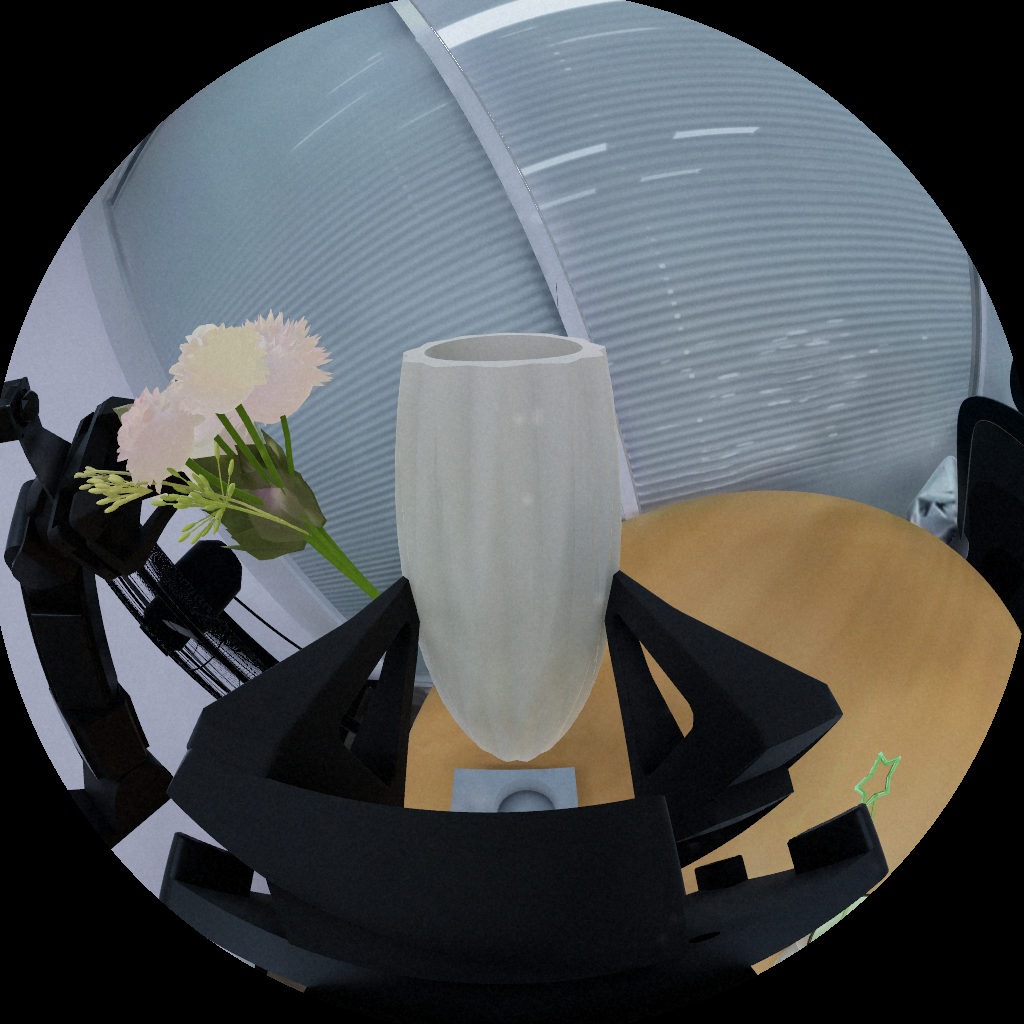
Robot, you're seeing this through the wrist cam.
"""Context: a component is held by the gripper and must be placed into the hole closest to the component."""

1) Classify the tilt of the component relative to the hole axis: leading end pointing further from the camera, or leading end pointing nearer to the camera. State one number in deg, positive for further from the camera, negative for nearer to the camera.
+10

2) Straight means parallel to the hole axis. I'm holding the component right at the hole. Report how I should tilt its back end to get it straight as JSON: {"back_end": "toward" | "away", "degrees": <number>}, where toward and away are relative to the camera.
{"back_end": "away", "degrees": 10}

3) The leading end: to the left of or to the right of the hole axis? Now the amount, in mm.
4.4 mm left

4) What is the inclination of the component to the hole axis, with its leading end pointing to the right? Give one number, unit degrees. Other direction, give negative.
-1

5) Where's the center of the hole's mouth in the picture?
(526, 805)

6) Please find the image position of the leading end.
(516, 727)

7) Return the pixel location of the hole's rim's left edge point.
(493, 806)

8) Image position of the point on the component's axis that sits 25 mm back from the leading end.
(516, 713)

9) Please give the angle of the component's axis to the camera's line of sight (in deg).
20

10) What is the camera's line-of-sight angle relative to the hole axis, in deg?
17

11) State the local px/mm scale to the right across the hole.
1.0

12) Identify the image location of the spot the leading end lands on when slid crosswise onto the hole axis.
(523, 726)

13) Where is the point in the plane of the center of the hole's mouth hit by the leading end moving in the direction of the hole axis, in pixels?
(521, 805)
